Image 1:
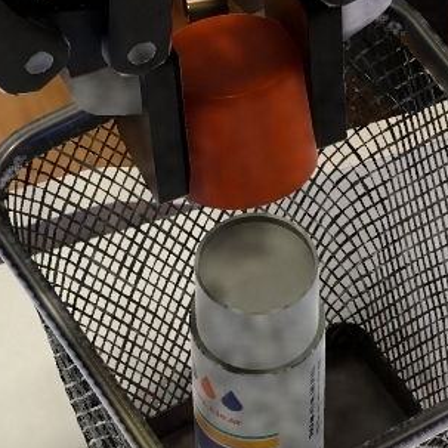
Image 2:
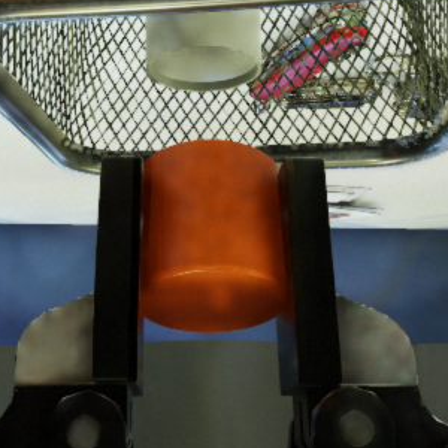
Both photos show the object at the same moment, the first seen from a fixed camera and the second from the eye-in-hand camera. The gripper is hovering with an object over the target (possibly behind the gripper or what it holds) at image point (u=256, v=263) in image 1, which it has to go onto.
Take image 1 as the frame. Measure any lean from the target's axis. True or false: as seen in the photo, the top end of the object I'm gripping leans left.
True
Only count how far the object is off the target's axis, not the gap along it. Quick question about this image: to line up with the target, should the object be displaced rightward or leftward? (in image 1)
It should be displaced rightward.
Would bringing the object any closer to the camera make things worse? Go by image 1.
No
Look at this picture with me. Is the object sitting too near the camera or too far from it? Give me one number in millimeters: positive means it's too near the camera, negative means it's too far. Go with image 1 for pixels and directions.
-5 mm
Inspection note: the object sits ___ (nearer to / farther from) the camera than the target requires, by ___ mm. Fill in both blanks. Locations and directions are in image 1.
Farther from, 5 mm
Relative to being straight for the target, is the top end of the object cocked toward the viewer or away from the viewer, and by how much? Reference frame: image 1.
Away from the viewer, 17°
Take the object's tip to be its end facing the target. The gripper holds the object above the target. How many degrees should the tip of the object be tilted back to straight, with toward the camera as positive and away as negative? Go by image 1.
-17°
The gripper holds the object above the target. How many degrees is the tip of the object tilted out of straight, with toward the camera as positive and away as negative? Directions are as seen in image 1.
+17°
